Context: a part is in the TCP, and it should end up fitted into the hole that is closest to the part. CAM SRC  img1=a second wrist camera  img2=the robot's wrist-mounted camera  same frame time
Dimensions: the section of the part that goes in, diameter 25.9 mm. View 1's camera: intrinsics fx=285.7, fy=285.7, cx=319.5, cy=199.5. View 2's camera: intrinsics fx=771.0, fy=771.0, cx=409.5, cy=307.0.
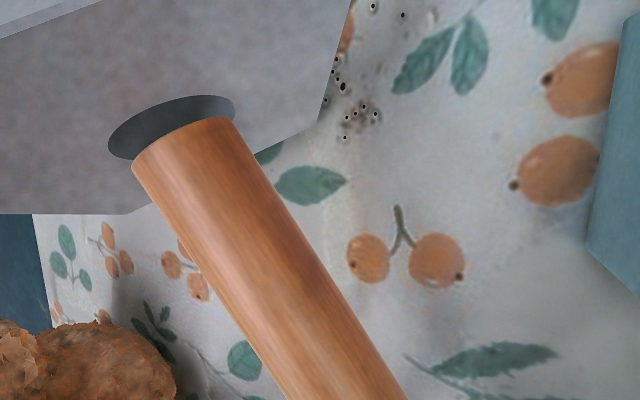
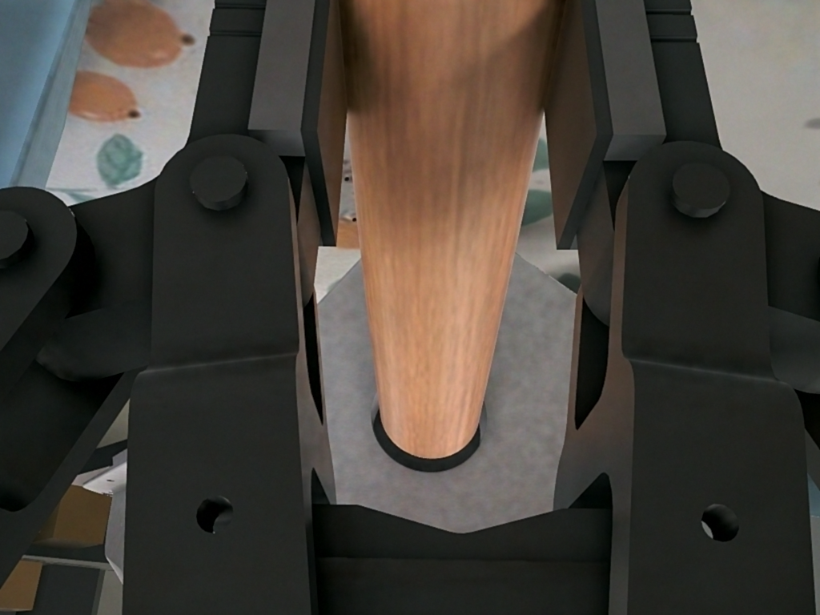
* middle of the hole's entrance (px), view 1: [178, 130]
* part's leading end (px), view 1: [184, 144]
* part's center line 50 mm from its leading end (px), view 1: [292, 309]
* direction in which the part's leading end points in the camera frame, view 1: [-0.52, -0.85, -0.09]
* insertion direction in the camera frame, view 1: [-0.46, -0.89, 0.00]
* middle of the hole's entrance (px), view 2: [429, 415]
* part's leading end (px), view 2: [429, 411]
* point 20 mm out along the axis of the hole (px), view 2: [432, 391]
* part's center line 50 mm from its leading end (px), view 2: [435, 310]
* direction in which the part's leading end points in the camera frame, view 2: [0.00, 0.53, 0.85]
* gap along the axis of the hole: 3.8 mm
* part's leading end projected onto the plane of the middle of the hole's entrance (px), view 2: [429, 416]
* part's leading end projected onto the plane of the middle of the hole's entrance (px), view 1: [177, 130]
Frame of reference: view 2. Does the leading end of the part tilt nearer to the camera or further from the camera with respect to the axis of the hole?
nearer
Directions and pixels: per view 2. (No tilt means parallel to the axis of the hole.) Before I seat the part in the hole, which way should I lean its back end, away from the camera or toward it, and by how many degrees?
Toward the camera, by 7 degrees.
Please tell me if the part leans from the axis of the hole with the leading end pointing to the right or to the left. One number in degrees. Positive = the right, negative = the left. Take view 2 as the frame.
2
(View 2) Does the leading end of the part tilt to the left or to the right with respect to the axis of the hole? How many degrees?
right, 2 deg
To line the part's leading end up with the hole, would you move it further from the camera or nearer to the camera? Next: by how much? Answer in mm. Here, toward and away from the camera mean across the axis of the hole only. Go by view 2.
further, 0.2 mm
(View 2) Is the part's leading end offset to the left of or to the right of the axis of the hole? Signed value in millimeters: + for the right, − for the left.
0.1
